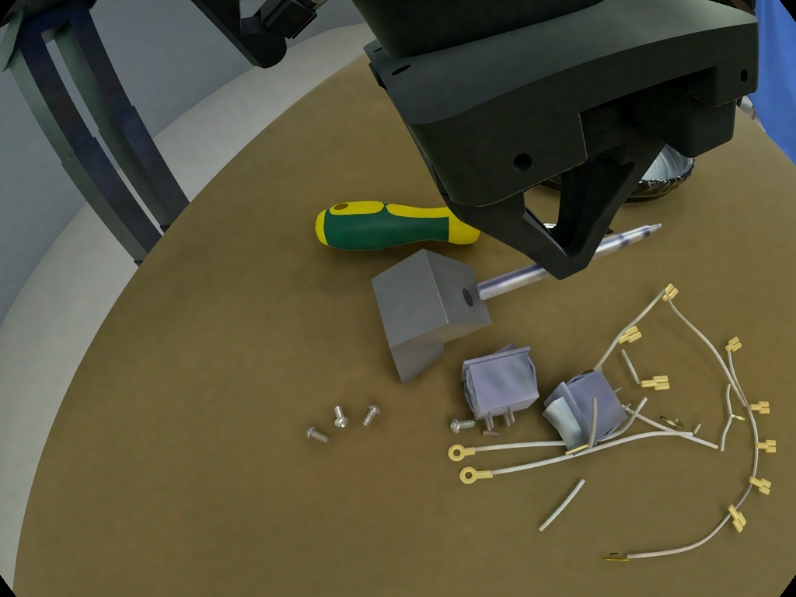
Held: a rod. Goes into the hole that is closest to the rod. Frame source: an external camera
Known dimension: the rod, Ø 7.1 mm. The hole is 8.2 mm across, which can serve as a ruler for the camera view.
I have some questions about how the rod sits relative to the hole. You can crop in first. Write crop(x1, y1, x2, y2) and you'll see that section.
crop(450, 220, 550, 320)
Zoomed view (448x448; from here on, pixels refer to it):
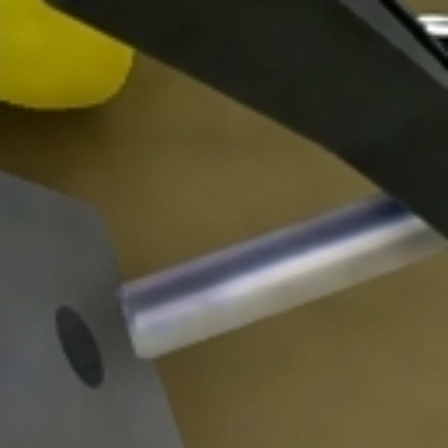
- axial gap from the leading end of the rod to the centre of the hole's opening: 5 mm
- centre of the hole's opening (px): (80, 346)

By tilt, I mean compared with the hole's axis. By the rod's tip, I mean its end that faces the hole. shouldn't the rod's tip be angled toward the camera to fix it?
no

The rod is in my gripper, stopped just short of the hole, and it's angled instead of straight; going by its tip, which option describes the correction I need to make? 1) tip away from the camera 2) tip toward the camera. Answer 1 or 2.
1
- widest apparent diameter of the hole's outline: 89 px
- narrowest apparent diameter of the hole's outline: 33 px
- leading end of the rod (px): (125, 325)
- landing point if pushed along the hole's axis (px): (81, 345)

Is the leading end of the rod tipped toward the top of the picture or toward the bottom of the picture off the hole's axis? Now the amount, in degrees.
up, 5 degrees

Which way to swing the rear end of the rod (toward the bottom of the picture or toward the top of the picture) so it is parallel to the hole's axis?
up
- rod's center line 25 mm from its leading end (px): (377, 235)
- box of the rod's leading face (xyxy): [112, 287, 138, 362]
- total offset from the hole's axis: 0 mm
